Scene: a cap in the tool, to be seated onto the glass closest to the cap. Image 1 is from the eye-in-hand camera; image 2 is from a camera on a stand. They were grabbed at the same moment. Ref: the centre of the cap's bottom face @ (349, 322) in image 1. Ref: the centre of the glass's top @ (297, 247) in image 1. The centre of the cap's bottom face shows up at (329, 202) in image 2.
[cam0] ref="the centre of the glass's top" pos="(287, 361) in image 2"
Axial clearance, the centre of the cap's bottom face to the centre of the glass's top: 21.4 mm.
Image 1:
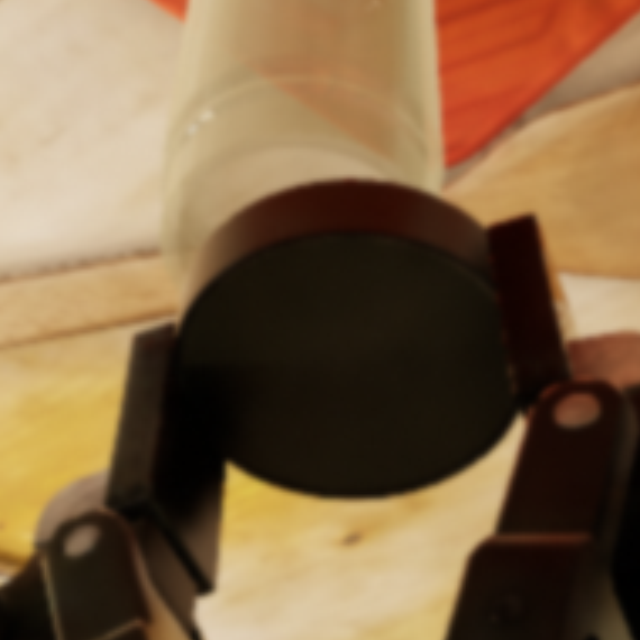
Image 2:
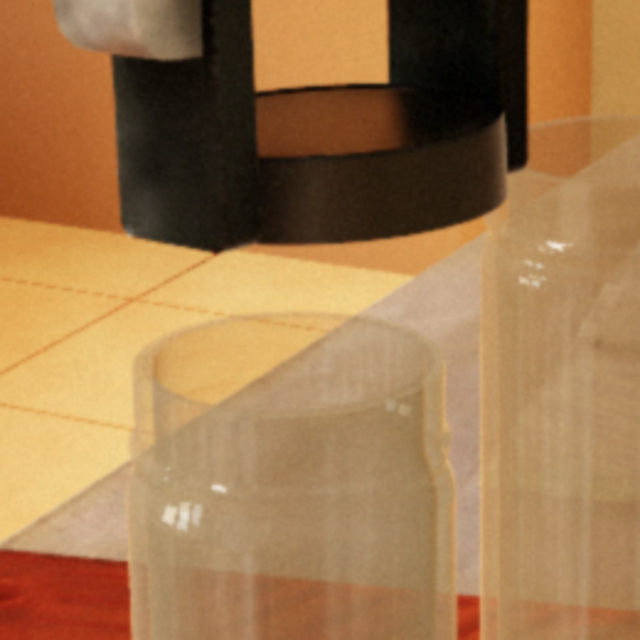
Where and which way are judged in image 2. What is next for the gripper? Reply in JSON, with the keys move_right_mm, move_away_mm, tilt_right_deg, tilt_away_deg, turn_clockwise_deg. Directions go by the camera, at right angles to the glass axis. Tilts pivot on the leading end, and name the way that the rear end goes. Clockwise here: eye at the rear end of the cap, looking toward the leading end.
{"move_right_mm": -6.3, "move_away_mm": -6.8, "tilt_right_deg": 2, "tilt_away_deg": -4, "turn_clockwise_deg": 0}
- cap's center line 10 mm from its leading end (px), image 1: (348, 367)
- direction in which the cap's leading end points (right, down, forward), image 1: [0.09, -0.66, 0.75]
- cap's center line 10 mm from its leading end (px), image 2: (325, 133)
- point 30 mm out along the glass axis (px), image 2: (283, 159)
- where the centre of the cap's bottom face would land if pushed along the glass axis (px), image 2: (331, 344)
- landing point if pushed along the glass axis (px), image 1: (351, 229)

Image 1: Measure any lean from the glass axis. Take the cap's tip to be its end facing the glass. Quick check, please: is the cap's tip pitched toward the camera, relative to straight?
No

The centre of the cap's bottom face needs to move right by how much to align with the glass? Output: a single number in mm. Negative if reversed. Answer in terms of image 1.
-8.4

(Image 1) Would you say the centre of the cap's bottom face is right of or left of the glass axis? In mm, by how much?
8.4 mm right
